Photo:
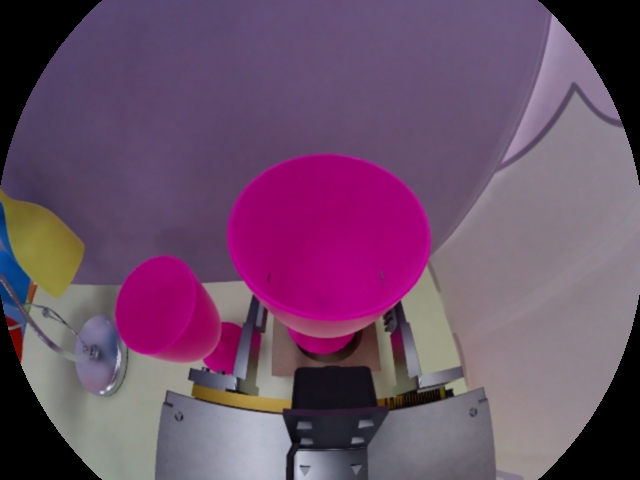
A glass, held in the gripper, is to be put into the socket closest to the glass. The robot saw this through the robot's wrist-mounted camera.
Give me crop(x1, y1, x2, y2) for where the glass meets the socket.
crop(180, 90, 470, 380)
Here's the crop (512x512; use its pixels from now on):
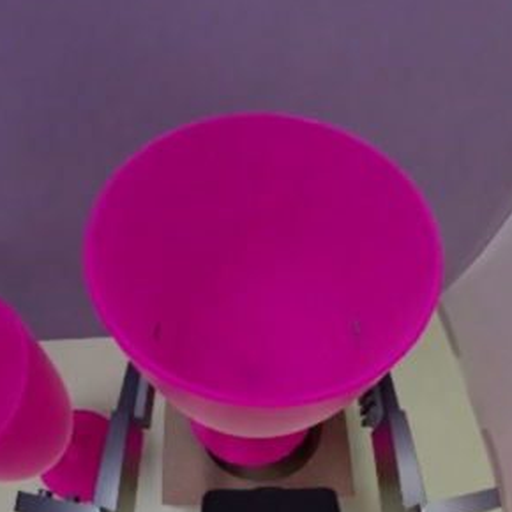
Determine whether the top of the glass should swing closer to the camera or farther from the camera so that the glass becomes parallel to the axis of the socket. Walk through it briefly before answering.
If it were straight, the glass would be seen about 17° from end-on
It's seen about 13° from end-on
Its top leans 17 - 13 = 4° closer to the camera, so its lower end points farther from the camera
Final answer: Farther
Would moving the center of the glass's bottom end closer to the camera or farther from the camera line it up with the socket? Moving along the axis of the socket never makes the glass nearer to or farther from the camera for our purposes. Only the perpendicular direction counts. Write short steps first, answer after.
Lower end at (250, 403), socket at (261, 421)
Gap along the axis ≈ 11.5 mm
Pushed straight in, it lands at (250, 408)
Its miss has a component of 10.1 px farther from the camera
Scale that way ≈ 1.53 px/mm
Offset = 10.1 / 1.53 = 6.6 mm
Final answer: Closer
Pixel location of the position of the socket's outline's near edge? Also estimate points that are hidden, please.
(250, 481)
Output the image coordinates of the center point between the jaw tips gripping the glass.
(257, 315)
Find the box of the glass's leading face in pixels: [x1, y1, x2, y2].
[187, 345, 313, 465]
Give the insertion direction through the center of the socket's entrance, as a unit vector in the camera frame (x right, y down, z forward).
[-0.03, 0.61, 0.79]
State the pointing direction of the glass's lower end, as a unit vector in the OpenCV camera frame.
[-0.01, 0.55, 0.84]
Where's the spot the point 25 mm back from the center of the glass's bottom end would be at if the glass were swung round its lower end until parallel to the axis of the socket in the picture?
(252, 389)
